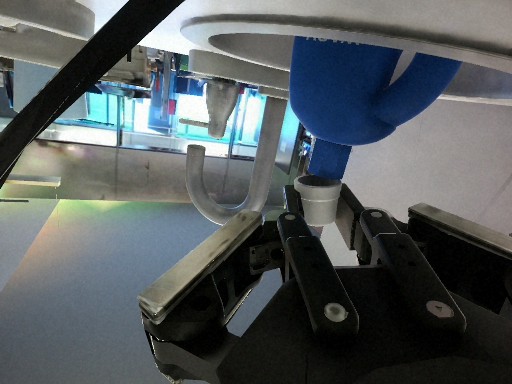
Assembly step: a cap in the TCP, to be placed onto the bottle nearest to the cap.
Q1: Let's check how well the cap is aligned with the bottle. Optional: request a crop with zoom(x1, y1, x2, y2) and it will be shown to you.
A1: zoom(270, 140, 370, 240)
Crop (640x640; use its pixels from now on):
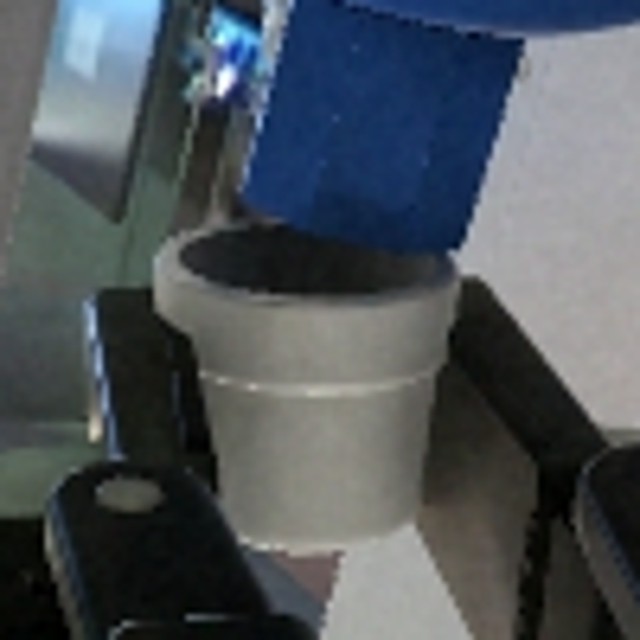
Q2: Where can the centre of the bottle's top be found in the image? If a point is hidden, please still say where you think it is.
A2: [349, 216]
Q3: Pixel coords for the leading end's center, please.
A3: [305, 258]
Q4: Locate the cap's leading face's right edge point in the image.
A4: [459, 267]
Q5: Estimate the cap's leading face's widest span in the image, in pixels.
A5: 304
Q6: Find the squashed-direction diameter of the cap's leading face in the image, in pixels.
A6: 85
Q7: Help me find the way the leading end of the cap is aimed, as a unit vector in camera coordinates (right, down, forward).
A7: [-0.02, -0.95, -0.32]
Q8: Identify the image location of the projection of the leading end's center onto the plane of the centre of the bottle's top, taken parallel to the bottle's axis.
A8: [316, 217]
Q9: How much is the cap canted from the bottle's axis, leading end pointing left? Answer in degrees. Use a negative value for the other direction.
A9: 11
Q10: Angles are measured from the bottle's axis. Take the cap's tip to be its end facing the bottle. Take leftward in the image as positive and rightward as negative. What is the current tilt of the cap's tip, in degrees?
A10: 11°
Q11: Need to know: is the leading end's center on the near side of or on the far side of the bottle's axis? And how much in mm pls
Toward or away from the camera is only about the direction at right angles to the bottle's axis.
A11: Can't tell exactly from this view: probably between 12.0 mm to the near side and 1.0 mm to the near side. A closer look or another angle would help.
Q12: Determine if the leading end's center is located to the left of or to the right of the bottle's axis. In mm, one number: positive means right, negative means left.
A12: -2.6
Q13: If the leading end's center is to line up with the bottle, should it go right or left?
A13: right
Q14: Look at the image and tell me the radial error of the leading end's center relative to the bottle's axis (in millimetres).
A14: 4.3
